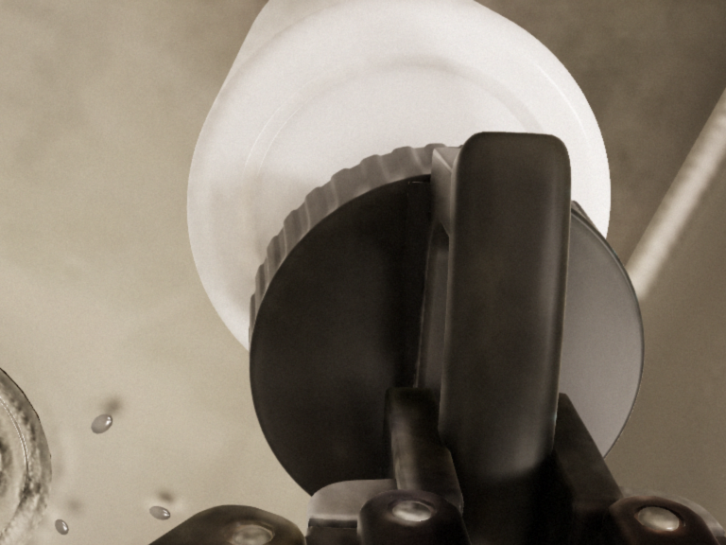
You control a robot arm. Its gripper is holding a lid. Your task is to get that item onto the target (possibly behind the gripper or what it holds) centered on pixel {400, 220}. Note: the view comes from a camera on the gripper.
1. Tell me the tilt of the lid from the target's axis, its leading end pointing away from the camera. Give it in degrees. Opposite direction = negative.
-0.7

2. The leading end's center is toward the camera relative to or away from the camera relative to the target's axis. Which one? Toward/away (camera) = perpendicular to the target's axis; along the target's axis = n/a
Away

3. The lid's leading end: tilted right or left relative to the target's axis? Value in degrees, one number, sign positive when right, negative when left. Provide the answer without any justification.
-1.0
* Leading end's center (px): (432, 325)
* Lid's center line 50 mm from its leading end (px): (474, 442)
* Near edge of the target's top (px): (339, 17)
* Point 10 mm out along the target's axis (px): (404, 233)
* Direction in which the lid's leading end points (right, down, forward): [-0.03, -0.38, 0.93]
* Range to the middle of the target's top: 23.9 cm
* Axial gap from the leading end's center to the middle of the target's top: 31.2 mm
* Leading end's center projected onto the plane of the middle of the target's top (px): (417, 275)
